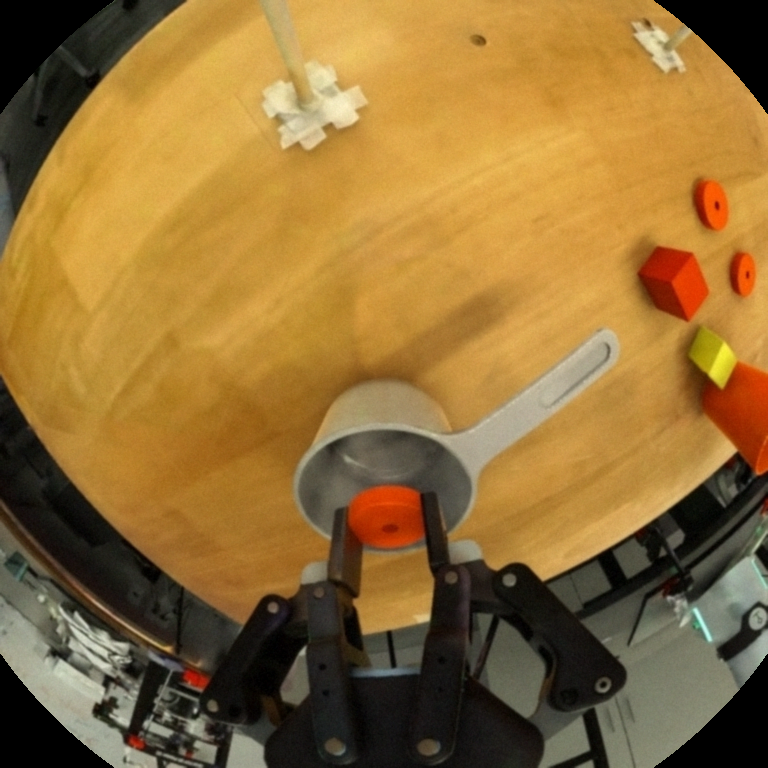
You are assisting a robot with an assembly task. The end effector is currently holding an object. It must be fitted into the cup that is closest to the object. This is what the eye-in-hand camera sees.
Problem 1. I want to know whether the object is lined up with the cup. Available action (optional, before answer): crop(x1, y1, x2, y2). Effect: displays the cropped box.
crop(220, 370, 510, 660)
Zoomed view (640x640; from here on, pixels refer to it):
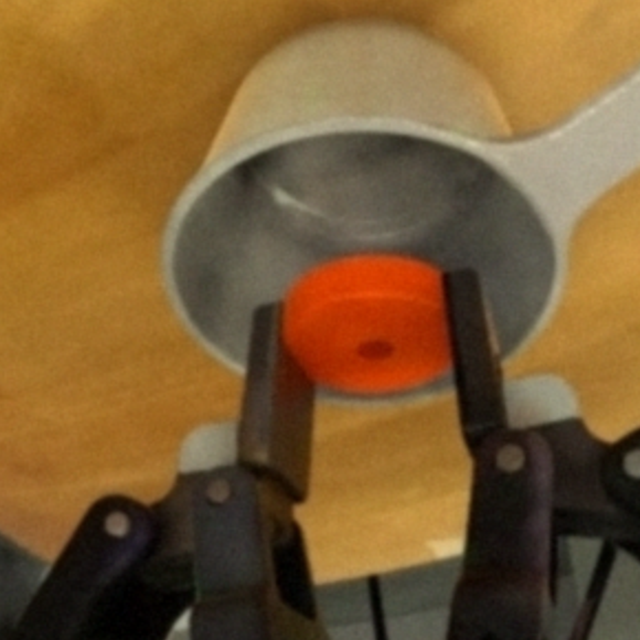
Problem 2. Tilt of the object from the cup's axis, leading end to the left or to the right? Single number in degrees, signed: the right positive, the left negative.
-2
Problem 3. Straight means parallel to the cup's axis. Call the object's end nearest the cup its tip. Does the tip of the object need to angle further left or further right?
Further right
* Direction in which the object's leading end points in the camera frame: [-0.02, -0.53, 0.85]
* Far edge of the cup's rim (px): [364, 401]
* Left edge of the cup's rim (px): [175, 285]
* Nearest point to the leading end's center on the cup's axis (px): [364, 306]
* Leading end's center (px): [372, 309]
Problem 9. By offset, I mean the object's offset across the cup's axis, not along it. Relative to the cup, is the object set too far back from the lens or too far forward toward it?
Too far back from the lens, 1.1 mm.
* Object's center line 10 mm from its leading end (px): [374, 349]
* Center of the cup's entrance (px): [364, 291]
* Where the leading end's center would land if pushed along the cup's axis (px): [372, 295]
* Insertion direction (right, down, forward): [0.01, -0.42, 0.91]
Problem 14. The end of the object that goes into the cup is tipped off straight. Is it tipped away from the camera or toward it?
toward
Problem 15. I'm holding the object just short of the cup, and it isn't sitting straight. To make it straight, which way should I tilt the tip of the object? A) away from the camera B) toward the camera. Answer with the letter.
A
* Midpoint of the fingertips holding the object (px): [374, 312]
